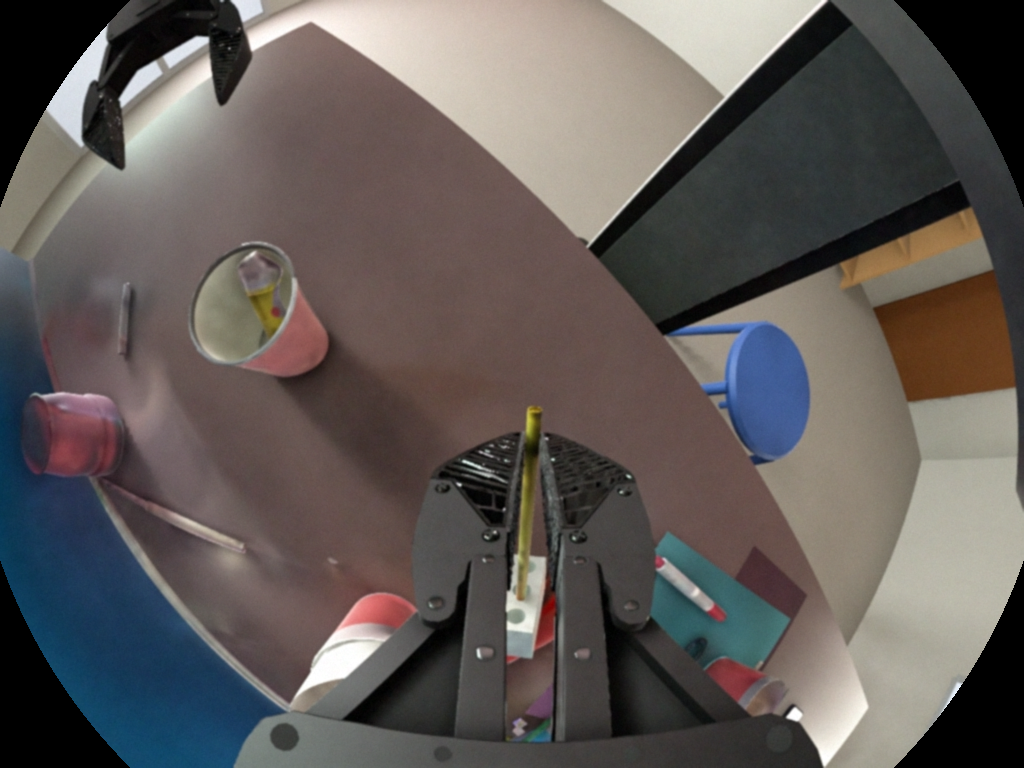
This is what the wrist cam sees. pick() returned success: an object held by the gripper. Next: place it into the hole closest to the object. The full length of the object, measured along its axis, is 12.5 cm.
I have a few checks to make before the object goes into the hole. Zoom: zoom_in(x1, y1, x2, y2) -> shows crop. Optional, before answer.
zoom_in(460, 550, 560, 650)
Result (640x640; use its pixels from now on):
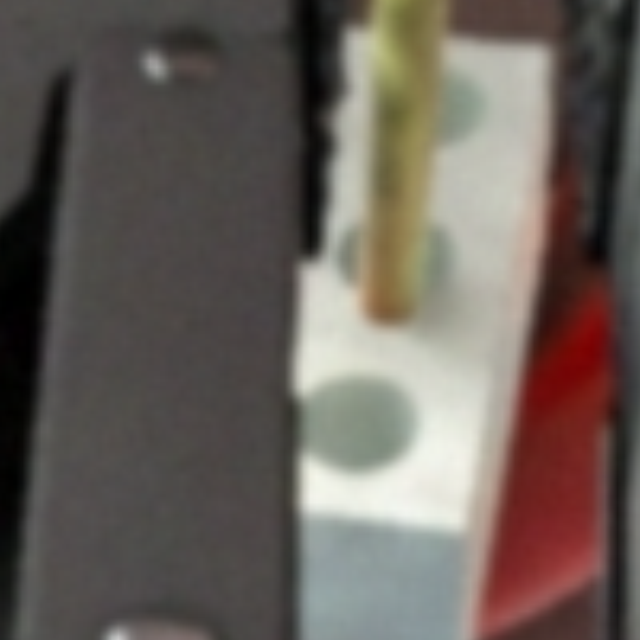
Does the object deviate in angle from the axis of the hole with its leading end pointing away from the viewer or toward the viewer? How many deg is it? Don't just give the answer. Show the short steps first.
Leading end at (389, 303)
30 mm back along its center line: (406, 105)
If it were straight, that would be at (386, 96)
The difference has a component of 9.0 px toward the viewer
At about 8.35 px/mm, that's 9.0 / 8.35 = 1.1 mm
Its rear end leans asin(1.1 / 30) = 2° that way, so its leading end points away from the viewer
So: away, 2 degrees
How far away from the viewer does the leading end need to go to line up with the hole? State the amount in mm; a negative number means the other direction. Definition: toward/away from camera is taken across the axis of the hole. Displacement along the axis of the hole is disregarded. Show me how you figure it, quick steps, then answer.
Leading end at (389, 303), hole at (395, 256)
Gap along the axis ≈ 0.9 mm
Pushed straight in, it lands at (389, 308)
Its miss has a component of 51.8 px toward the viewer
Scale that way ≈ 7.93 px/mm
Offset = 51.8 / 7.93 = 6.5 mm
So: 6.5
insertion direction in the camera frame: [0.02, 0.94, 0.34]
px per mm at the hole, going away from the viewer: 7.8
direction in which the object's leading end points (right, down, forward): [-0.03, 0.93, 0.37]
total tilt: 4 degrees
